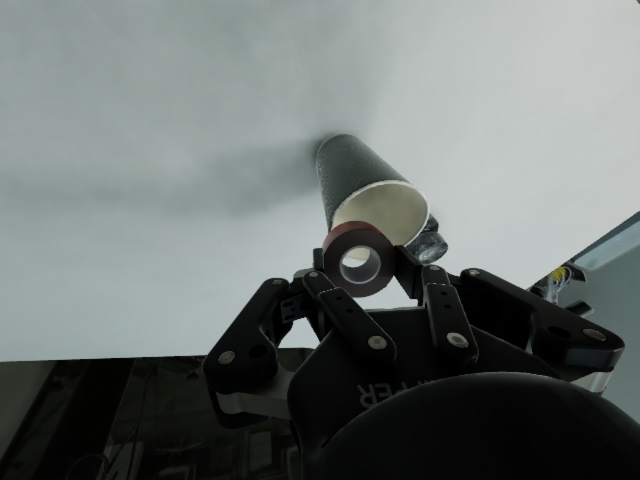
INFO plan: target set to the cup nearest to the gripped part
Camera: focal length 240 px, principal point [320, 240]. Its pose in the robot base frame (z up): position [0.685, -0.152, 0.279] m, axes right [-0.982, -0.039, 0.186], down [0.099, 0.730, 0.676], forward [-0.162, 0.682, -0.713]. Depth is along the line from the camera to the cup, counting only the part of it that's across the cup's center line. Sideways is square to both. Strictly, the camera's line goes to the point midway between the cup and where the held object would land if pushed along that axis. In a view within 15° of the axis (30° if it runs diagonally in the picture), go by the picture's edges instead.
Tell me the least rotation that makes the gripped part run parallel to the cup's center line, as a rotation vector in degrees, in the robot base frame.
[-26, -9, 0]
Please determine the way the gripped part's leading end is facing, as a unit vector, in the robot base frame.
[-0.15, 0.43, -0.89]
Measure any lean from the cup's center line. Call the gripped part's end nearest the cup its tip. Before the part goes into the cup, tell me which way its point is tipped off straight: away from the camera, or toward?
Away
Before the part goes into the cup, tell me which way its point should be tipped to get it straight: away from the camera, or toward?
Toward
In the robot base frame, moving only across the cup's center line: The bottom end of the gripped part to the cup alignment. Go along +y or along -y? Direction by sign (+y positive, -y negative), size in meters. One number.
-0.0096
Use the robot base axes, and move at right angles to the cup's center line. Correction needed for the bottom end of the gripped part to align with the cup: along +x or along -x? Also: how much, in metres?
-x, 0.0259 m
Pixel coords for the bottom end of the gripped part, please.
[354, 252]
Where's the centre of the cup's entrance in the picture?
[378, 226]
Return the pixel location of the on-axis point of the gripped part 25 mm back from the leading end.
[360, 265]
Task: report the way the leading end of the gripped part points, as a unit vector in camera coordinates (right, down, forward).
[-0.03, -0.30, 0.95]
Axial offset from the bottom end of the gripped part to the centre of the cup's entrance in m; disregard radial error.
0.0180 m
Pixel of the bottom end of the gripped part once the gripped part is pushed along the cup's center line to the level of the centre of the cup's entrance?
[348, 237]
